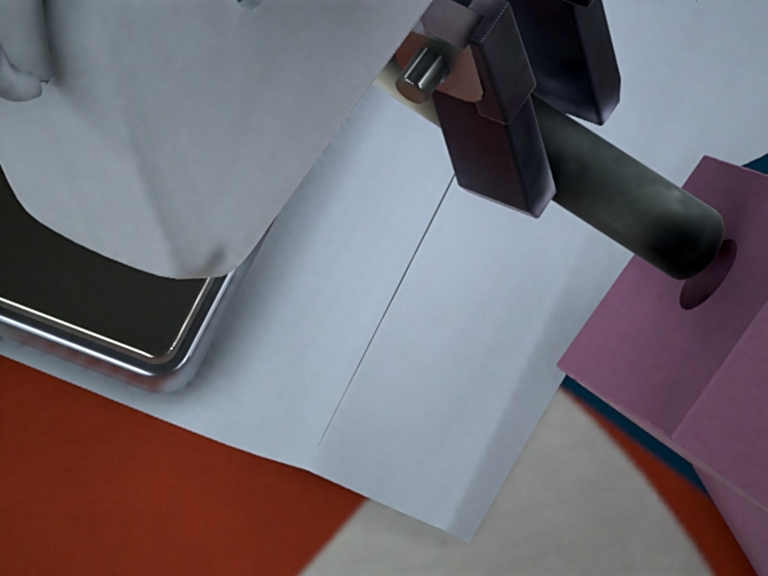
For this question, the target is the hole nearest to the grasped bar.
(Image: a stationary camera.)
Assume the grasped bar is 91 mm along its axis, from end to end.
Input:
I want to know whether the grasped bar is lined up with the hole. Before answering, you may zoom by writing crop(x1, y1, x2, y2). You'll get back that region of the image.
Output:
crop(408, 100, 768, 460)
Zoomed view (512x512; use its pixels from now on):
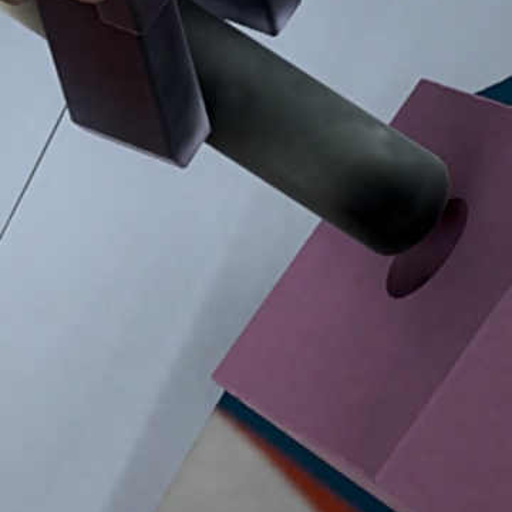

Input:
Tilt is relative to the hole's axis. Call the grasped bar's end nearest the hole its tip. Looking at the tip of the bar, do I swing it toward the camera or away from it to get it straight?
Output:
Away

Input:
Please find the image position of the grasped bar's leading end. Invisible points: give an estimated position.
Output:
(436, 224)

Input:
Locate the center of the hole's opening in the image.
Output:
(426, 248)

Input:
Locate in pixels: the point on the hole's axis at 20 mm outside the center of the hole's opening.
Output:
(314, 164)

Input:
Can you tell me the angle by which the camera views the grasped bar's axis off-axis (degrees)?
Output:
89.2

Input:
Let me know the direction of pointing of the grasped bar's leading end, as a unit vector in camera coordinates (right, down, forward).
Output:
[0.83, 0.55, -0.08]

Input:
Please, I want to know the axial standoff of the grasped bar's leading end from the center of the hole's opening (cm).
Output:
0.10

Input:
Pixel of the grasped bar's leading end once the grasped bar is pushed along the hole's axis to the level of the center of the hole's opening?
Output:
(442, 228)

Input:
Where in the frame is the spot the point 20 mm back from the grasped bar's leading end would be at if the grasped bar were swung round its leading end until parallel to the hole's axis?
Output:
(323, 140)
